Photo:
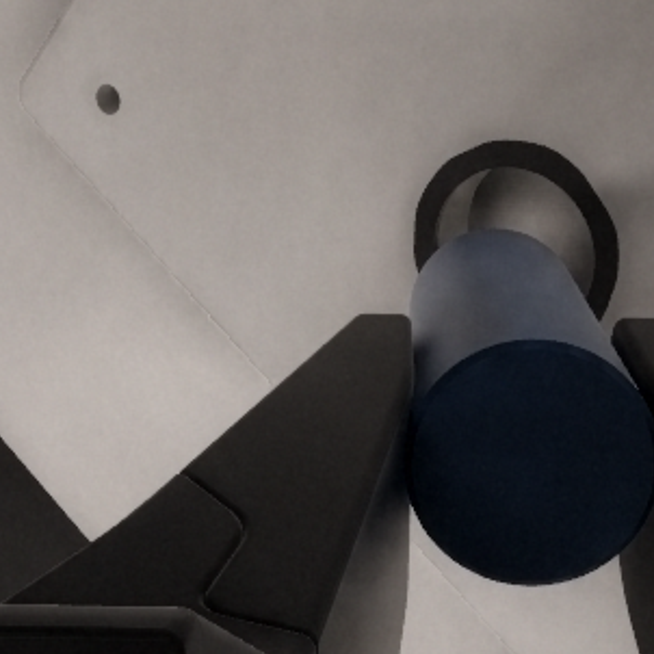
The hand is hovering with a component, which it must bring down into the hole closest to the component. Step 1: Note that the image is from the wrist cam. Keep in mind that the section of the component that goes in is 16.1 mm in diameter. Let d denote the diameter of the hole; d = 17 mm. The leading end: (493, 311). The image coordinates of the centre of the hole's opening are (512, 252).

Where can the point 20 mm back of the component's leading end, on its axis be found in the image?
(505, 357)
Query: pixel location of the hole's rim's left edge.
(433, 240)
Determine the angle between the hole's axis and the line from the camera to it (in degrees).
28
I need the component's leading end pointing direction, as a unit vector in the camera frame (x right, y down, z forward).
[0.05, -0.19, 0.98]
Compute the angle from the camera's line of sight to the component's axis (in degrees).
11
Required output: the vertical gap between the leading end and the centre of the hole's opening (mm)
6
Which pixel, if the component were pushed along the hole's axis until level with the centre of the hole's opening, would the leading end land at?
(520, 292)
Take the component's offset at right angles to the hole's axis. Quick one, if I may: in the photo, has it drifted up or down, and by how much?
Down, 4 mm
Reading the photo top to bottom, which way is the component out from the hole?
Toward the bottom
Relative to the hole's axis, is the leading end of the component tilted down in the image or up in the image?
down
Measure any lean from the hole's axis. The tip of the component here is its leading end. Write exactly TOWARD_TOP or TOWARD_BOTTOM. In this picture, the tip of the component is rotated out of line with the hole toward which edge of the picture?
TOWARD_BOTTOM
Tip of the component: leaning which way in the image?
Left
